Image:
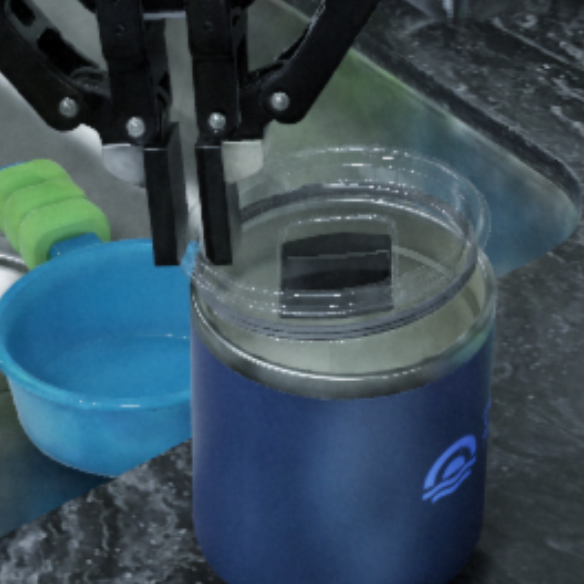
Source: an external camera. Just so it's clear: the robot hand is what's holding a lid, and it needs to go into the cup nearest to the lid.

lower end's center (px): [338, 270]
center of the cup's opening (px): [344, 281]
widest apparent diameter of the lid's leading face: 277 px
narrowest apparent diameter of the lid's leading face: 145 px
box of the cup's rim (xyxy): [200, 198, 486, 371]
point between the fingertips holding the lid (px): [198, 252]
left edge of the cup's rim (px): [199, 279]
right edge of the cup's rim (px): [486, 283]
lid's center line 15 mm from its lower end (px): [334, 227]
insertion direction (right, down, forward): [-0.11, 0.82, 0.57]
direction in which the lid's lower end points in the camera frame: [0.00, 0.86, 0.50]
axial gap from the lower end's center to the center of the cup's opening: 6.8 mm
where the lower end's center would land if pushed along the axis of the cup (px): [338, 289]
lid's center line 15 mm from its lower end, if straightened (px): [339, 229]

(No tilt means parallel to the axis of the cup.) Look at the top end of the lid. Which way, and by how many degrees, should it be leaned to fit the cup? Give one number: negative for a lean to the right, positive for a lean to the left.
-6°

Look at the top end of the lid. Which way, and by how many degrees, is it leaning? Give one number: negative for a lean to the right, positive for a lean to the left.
+6°

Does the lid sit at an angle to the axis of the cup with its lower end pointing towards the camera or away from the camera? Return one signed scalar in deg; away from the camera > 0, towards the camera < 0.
-5

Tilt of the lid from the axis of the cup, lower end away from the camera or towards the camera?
towards

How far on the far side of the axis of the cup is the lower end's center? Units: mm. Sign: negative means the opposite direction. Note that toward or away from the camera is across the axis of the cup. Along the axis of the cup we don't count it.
-3.7
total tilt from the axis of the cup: 8°
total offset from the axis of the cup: 4.1 mm
